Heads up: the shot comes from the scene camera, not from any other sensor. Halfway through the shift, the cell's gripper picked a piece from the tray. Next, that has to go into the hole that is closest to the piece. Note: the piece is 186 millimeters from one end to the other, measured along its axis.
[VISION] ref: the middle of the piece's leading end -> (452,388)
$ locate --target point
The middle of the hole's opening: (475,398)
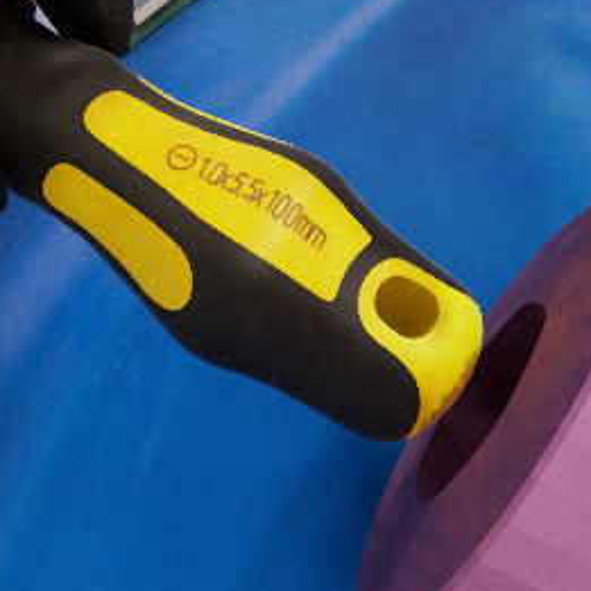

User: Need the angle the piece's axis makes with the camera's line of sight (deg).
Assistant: 70°
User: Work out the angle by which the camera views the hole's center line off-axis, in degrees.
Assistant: 78°
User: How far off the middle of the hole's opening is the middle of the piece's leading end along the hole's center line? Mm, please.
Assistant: 3 mm
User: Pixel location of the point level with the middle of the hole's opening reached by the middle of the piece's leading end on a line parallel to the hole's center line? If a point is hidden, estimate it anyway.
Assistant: (467,397)
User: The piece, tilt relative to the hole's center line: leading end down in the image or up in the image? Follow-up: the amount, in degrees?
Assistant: down, 3°
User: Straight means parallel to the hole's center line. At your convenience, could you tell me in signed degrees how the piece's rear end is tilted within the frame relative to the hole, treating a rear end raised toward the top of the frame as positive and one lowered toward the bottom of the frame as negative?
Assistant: +3°
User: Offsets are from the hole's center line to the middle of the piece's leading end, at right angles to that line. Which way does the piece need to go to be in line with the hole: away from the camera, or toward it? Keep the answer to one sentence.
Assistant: It needs to go toward the camera.
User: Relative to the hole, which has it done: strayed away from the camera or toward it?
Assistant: away
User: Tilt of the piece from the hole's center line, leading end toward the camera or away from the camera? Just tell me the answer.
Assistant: away
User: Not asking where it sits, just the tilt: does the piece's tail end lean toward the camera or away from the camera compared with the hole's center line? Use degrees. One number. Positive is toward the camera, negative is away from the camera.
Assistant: +10
